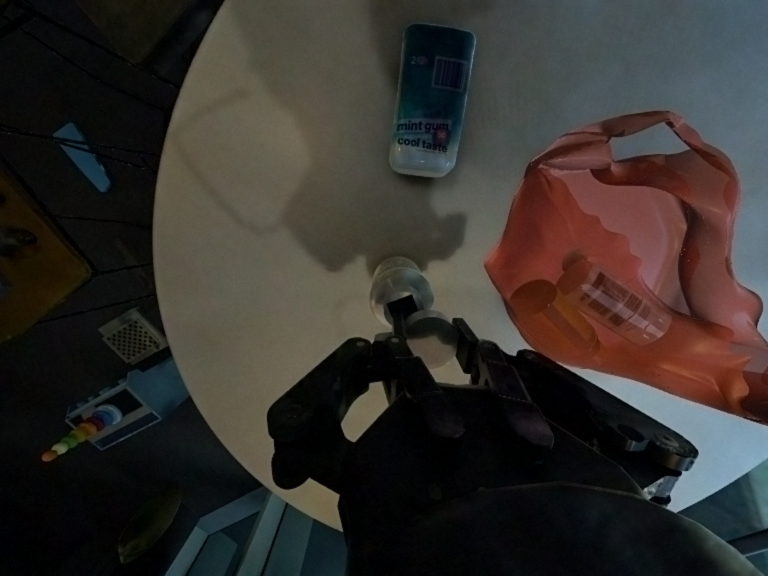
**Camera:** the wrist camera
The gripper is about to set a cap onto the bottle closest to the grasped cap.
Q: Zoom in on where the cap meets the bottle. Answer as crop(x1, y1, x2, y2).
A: crop(350, 260, 480, 390)
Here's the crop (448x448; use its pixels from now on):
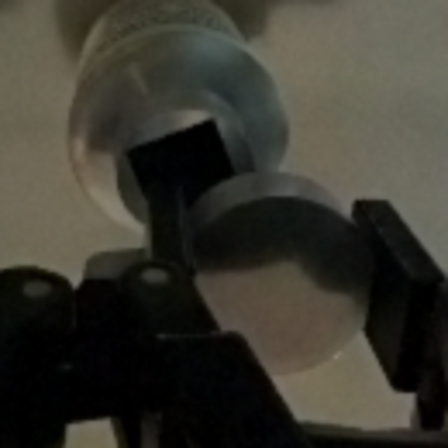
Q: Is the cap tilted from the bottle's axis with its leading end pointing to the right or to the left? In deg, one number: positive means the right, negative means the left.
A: 0
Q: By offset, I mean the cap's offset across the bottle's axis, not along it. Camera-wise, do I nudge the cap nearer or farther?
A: nearer
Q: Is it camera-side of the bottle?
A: No.
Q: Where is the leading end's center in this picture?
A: (264, 258)
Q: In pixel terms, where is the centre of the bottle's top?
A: (185, 175)
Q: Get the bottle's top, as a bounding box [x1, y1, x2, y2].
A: [115, 109, 254, 237]
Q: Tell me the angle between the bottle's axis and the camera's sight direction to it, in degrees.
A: 24°
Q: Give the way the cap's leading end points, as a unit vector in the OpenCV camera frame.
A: [0.02, -0.27, 0.96]
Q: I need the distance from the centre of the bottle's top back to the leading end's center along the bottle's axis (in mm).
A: 15.0 mm
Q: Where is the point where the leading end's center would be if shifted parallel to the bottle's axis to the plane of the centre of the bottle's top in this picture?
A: (252, 226)
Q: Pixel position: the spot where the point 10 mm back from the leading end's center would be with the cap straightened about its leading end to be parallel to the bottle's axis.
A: (273, 283)
